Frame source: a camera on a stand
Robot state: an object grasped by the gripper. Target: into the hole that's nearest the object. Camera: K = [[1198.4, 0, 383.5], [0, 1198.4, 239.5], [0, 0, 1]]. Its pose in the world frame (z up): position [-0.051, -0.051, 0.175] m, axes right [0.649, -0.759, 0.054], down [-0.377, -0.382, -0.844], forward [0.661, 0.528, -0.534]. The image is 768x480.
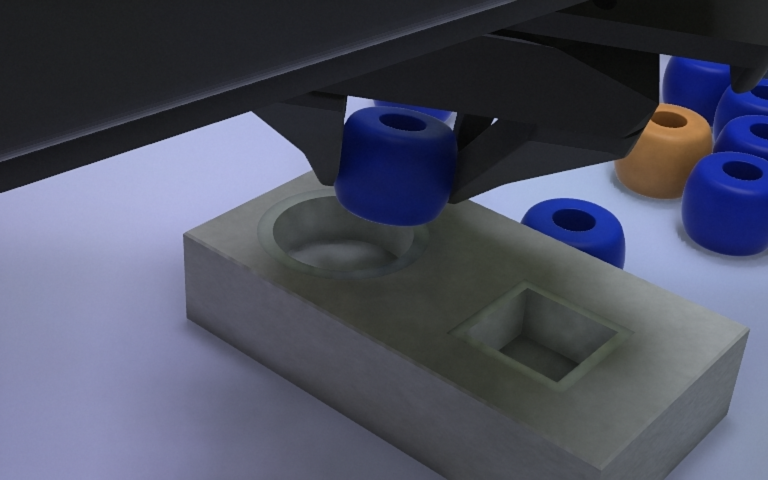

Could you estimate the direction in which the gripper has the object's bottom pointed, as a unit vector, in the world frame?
[-0.18, -0.01, -0.98]

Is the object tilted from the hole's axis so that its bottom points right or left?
left

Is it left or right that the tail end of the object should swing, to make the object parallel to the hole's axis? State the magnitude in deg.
left, 6°

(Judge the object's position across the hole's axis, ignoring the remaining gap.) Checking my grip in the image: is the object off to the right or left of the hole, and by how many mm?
Right, 10 mm

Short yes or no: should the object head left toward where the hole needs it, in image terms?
Yes

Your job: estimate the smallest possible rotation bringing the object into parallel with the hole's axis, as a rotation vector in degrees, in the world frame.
[0, -10, 0]

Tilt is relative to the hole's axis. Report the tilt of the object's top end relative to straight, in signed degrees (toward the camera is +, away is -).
-8°

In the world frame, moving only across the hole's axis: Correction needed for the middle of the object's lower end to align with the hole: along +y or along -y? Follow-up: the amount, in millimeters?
+y, 8 mm

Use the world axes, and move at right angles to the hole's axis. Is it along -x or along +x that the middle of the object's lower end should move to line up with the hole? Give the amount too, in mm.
-x, 7 mm

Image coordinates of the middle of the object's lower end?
(387, 207)

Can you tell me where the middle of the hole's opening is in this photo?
(343, 231)

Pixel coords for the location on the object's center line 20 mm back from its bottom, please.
(402, 127)

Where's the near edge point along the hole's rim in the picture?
(340, 270)

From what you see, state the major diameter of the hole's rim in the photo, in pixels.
141 px

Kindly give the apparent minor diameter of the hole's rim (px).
75 px

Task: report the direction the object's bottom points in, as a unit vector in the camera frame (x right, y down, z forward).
[-0.16, 0.90, 0.40]

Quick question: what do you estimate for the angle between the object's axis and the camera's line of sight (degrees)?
68°

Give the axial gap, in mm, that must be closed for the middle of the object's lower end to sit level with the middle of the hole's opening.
7 mm

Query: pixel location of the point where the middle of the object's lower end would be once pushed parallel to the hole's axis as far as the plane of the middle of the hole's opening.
(385, 233)

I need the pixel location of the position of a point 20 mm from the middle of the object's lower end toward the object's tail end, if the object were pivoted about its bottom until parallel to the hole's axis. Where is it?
(392, 131)
